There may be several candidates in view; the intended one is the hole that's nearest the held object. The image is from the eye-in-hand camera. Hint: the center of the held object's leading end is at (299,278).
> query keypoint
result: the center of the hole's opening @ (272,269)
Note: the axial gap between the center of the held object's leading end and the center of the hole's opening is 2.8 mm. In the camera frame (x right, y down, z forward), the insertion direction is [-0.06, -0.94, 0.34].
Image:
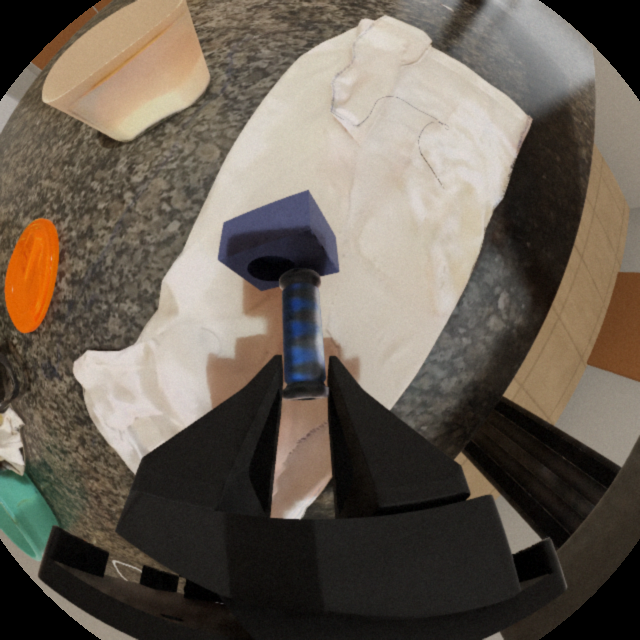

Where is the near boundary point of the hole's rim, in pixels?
(270,255)
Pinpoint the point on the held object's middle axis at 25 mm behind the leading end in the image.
(302,325)
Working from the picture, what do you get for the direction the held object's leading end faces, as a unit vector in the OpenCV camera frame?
[-0.07, -0.93, 0.35]
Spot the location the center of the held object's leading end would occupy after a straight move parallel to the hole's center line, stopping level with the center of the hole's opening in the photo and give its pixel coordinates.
(299,273)
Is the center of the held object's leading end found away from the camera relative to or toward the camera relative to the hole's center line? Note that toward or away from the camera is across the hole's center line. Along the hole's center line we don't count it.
away
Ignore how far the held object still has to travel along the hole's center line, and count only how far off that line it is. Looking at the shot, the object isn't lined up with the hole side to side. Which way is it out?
Right
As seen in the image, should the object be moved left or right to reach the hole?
Left
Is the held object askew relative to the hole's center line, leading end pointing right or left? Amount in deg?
1° left
